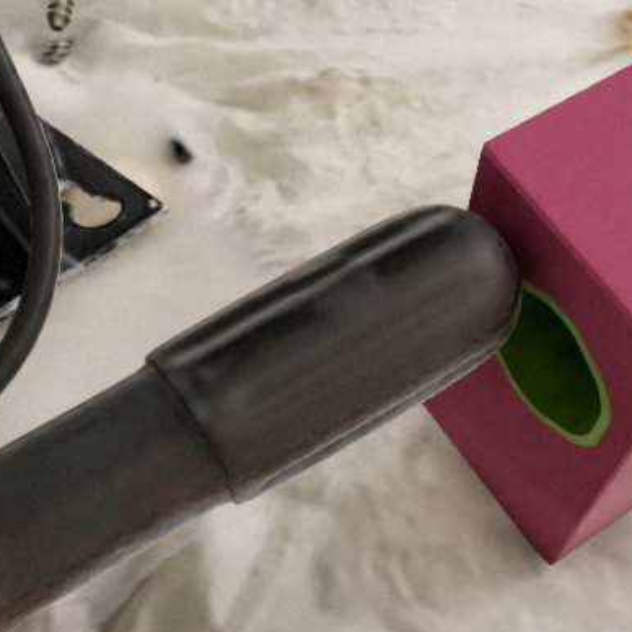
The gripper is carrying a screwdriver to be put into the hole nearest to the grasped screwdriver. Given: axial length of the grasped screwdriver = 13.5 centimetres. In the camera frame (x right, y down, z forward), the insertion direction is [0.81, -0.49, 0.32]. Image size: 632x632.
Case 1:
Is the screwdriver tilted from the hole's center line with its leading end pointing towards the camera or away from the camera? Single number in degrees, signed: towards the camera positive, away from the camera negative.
1
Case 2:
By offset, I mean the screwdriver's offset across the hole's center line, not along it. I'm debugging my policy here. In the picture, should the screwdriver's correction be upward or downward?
Downward
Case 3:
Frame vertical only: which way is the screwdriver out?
Toward the top
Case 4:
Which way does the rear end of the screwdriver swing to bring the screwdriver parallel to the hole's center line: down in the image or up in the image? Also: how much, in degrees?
Up, 1°
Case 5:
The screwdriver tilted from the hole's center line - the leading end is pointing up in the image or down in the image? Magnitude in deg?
Up, 1°
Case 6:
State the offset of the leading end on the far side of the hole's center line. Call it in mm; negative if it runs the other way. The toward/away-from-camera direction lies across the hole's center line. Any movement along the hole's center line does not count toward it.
-8.7
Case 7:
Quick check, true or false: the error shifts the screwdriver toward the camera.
True
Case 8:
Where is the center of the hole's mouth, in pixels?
(541, 360)
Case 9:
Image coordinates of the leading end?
(496, 255)
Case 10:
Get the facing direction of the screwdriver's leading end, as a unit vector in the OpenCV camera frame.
[0.81, -0.50, 0.30]
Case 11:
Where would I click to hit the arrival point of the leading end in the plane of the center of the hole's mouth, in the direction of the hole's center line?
(509, 247)
